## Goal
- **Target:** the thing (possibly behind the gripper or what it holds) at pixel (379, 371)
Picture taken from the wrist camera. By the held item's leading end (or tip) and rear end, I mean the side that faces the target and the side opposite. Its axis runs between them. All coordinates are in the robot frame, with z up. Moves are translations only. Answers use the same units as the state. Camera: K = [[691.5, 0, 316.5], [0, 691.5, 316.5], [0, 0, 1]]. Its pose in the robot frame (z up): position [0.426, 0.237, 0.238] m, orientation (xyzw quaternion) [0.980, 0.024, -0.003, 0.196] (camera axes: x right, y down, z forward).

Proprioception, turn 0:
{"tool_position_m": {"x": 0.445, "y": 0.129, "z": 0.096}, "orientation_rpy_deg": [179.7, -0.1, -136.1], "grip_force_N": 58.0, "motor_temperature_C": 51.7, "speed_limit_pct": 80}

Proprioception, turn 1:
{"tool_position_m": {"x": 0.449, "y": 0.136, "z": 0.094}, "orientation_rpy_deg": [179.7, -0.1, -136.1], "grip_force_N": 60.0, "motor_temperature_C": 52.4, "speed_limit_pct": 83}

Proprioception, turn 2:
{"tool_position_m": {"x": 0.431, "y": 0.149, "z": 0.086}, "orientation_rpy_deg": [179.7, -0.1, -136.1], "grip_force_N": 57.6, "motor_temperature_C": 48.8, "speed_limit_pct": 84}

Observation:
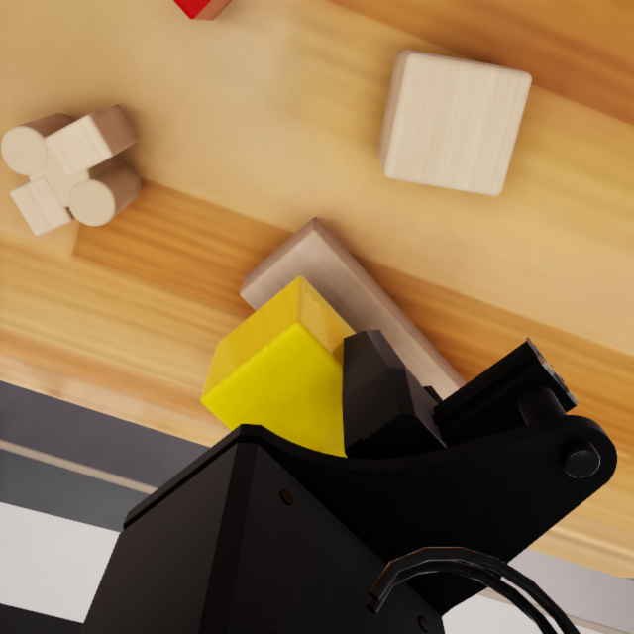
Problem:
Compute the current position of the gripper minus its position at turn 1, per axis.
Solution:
{"x": -0.018, "y": 0.013, "z": -0.008}
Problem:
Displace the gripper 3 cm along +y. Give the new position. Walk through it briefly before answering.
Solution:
Now at {"x": 0.431, "y": 0.149, "z": 0.086}
Move by {"x": 0.000, "y": 0.030, "z": 0.000}
x: 0.431 + 0.000 = 0.431
y: 0.149 + 0.030 = 0.179
z: 0.086 + 0.000 = 0.086
=> {"x": 0.431, "y": 0.179, "z": 0.086}
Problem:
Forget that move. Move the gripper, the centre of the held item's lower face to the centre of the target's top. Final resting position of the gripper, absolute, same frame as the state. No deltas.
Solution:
{"x": 0.444, "y": 0.147, "z": 0.070}
